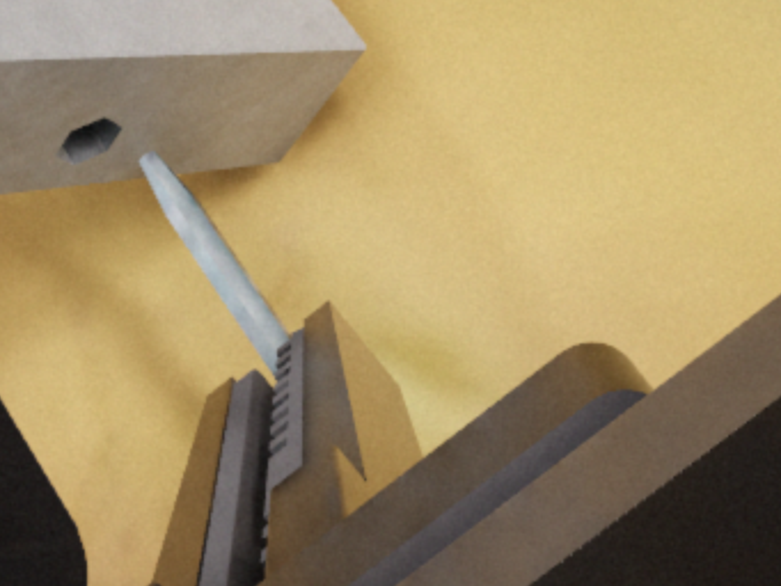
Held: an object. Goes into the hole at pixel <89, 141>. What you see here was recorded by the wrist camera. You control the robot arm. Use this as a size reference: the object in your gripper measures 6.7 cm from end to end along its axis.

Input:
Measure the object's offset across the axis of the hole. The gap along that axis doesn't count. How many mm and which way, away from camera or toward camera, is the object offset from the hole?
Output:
8 mm away from the camera.
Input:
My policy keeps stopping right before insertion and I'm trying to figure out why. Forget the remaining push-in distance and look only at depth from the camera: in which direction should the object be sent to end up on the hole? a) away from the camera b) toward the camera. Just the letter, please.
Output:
b
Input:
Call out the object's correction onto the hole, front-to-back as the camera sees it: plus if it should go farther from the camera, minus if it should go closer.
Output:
-8 mm
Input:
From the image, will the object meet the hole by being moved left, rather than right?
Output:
Yes
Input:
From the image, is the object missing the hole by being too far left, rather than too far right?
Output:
No
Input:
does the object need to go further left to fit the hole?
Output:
yes
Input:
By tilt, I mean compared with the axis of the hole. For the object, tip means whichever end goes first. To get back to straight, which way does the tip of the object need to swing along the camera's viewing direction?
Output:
Away from the camera
